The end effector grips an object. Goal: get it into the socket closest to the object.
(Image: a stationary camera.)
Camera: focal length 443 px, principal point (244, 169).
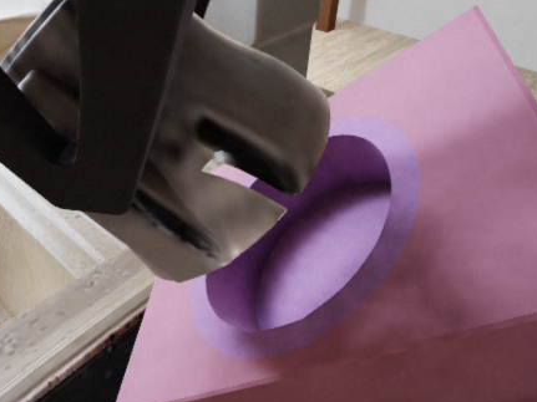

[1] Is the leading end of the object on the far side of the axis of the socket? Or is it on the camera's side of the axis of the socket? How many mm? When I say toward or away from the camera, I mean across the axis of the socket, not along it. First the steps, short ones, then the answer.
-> Leading end at (230, 178), socket at (286, 224)
Gap along the axis ≈ 26.1 mm
Pushed straight in, it lands at (292, 230)
Its miss has a component of 8.6 px towards the camera
Scale that way ≈ 1.95 px/mm
Offset = 8.6 / 1.95 = 4.4 mm
Answer: camera's side, 4.4 mm

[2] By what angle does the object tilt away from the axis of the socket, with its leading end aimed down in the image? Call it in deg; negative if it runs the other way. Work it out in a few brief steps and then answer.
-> Leading end at (230, 178)
50 mm back along its center line: (73, 42)
If it were straight, that would be at (72, 43)
The difference has a component of 1.5 px up in the image
At about 4.6 px/mm, that's 1.5 / 4.6 = 0.3 mm
Its tail end leans asin(0.3 / 50) = 0° that way
Answer: 0

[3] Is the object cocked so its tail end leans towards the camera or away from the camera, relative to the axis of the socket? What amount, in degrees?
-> towards, 1°

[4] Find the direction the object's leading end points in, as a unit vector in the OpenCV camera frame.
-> [0.67, 0.60, 0.44]

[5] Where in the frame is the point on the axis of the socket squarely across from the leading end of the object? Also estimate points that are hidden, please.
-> (226, 173)
